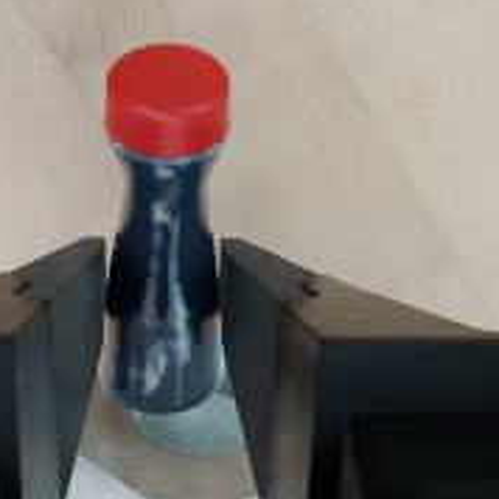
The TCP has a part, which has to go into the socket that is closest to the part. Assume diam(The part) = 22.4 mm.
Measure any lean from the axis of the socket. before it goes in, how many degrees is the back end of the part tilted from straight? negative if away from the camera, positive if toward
+5°
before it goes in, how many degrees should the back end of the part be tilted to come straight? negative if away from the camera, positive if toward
-5°
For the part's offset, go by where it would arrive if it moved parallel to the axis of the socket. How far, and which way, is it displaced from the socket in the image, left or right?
7.4 mm left
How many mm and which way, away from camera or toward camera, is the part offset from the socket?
2.5 mm away from the camera.
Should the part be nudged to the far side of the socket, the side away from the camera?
No
